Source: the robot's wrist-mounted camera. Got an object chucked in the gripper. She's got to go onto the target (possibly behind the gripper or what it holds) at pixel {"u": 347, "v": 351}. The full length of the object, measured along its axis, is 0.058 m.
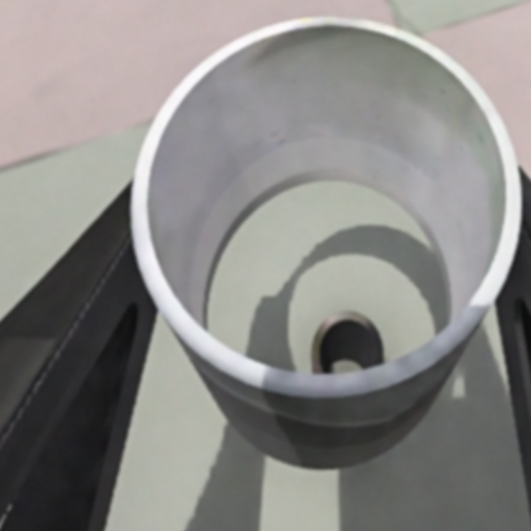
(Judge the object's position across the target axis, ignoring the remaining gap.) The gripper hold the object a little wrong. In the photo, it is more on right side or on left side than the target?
Left side
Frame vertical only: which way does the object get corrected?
Toward the bottom
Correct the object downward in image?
Yes
